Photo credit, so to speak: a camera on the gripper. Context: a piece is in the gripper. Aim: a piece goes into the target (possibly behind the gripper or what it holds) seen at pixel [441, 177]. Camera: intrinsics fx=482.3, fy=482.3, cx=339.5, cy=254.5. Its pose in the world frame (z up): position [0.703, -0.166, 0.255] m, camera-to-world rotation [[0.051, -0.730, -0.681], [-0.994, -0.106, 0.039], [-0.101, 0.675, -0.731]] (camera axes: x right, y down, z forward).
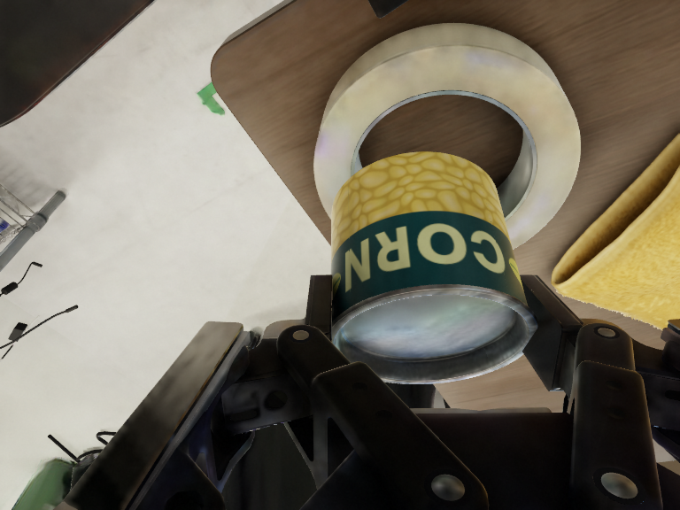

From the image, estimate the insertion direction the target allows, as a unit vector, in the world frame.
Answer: [0.00, 0.00, -1.00]
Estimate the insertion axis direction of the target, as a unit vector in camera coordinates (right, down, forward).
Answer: [0.10, -0.67, 0.73]
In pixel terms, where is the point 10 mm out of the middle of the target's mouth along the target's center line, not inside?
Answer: (442, 190)
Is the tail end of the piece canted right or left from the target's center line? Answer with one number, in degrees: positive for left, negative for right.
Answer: -4
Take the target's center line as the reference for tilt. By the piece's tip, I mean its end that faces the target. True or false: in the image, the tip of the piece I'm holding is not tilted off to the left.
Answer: False
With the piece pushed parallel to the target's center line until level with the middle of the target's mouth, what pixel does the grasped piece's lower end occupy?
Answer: (412, 168)
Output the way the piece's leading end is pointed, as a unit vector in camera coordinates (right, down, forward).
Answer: [0.00, -0.80, 0.59]
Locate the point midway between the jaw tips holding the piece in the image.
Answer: (419, 292)
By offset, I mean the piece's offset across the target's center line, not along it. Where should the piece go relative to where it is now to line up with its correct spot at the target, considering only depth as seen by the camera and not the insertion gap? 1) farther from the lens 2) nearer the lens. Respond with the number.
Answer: 1
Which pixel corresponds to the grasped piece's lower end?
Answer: (413, 213)
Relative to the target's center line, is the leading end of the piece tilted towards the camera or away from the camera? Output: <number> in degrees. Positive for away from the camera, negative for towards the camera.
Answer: -12
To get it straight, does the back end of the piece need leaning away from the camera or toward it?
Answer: Toward the camera
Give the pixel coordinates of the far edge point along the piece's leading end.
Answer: (416, 260)
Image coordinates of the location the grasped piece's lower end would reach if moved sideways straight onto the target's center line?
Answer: (445, 222)
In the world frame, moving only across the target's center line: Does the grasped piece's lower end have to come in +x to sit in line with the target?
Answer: no
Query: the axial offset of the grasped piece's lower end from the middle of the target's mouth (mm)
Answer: 32
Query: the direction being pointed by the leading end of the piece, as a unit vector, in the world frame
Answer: [0.18, 0.11, -0.98]
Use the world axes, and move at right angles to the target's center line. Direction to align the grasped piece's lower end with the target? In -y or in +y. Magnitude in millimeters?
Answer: 13 mm -y
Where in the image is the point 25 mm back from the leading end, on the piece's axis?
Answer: (419, 265)
